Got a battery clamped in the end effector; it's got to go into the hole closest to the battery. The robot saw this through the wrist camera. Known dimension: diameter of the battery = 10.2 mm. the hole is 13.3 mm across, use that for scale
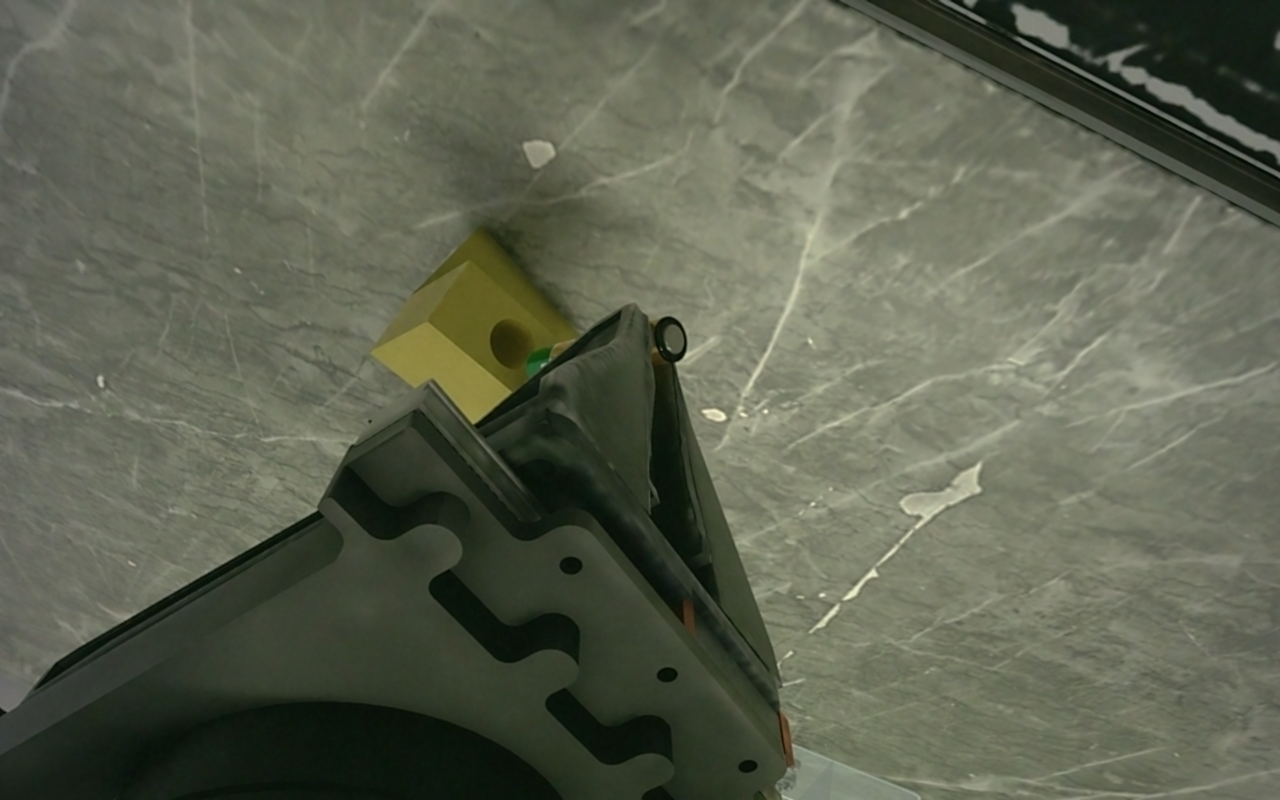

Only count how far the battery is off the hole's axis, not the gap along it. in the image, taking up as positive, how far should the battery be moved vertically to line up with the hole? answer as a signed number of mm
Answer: +8.3 mm
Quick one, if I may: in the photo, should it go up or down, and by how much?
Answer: Up, 8.3 mm
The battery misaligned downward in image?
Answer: Yes
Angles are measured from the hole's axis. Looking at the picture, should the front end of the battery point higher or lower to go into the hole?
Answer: lower
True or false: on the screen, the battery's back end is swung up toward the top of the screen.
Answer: False
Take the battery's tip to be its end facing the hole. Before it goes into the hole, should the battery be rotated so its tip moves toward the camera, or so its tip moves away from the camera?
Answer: It should be rotated so its tip moves away from the camera.
